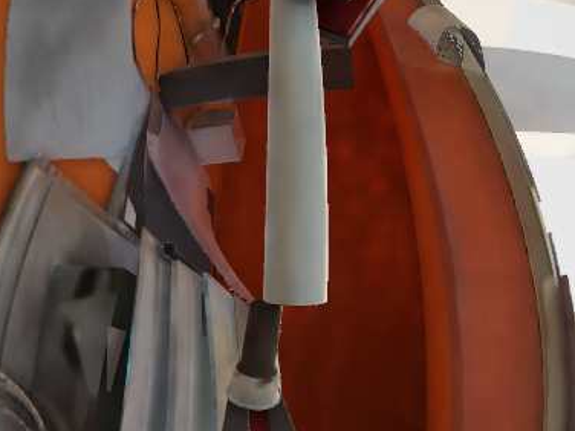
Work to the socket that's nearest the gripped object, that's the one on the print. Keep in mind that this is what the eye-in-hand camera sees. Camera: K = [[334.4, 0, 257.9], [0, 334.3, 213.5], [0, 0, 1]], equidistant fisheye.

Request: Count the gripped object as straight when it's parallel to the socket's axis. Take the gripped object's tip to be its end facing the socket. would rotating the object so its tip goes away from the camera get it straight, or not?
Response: yes
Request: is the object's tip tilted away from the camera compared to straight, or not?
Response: no
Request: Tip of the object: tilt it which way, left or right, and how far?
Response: 7.0° to the left
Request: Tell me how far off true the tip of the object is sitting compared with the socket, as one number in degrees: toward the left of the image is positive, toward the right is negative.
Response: -7.0°
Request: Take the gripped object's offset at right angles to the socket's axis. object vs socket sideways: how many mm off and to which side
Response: 7 mm, left
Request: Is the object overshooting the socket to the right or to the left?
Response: left
